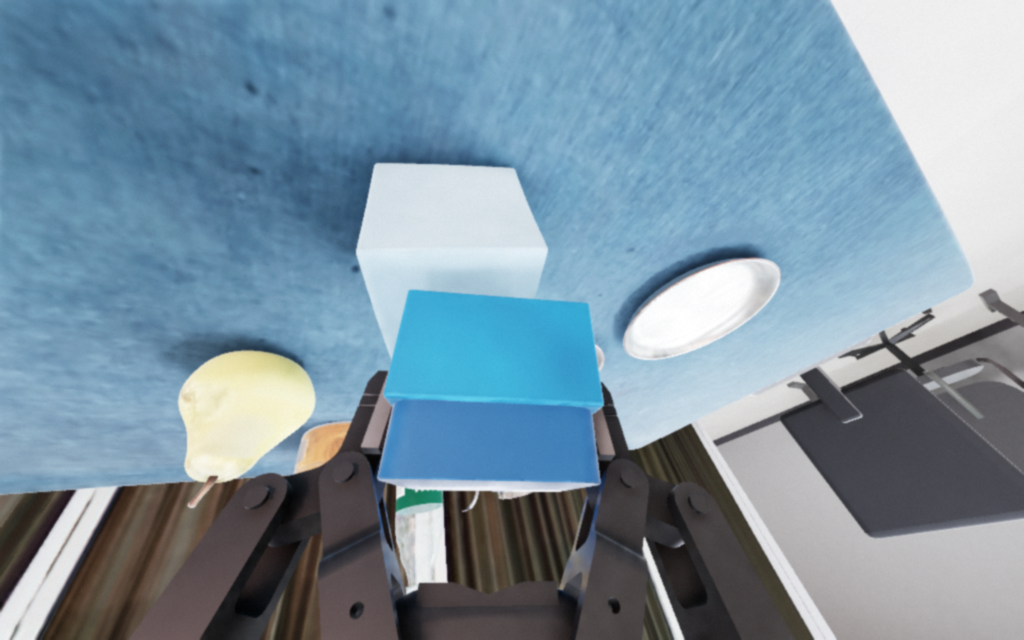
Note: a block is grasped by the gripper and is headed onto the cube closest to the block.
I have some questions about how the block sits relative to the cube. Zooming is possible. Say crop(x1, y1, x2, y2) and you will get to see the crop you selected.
crop(230, 80, 730, 580)
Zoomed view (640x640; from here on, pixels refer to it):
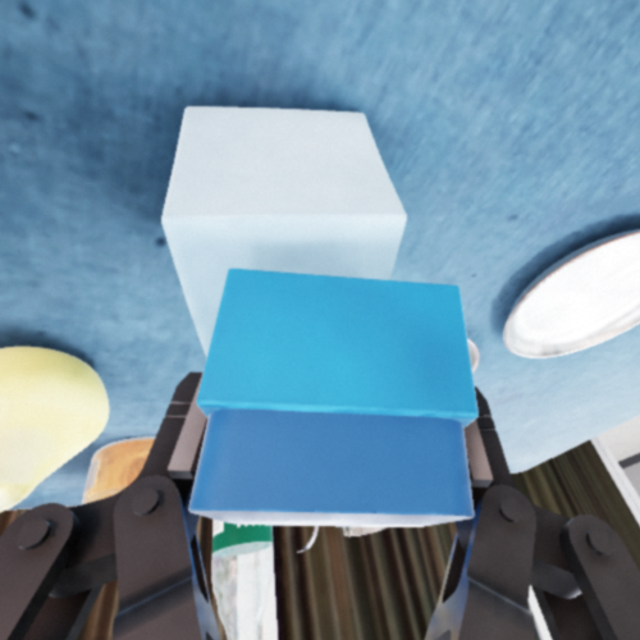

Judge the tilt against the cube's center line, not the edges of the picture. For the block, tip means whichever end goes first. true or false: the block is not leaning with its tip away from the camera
true

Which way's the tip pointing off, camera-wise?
Toward the camera.

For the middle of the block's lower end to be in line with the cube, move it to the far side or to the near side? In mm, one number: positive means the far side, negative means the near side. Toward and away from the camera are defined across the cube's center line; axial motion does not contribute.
-4

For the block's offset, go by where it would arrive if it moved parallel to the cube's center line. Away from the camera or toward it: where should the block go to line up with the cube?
Toward it

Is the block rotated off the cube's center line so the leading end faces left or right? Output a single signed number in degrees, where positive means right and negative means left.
12

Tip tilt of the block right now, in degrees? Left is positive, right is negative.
-12°

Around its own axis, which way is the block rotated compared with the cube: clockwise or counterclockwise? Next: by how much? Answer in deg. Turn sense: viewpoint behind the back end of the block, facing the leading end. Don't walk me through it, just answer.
2 deg counterclockwise

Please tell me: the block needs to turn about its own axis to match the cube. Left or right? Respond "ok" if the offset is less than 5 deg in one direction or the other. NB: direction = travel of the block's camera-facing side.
ok
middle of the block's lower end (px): x=339, y=331
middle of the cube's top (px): x=292, y=303
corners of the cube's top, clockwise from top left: x=159, y=224, x=406, y=219, x=371, y=350, x=206, y=366
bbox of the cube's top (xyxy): [159, 219, 406, 366]
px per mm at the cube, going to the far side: 1.9
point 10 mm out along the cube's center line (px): x=294, y=326
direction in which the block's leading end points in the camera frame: [0.01, -0.85, 0.53]
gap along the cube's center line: 12 mm
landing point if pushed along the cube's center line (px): x=334, y=304
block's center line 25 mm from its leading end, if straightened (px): x=353, y=399
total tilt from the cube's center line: 14 deg
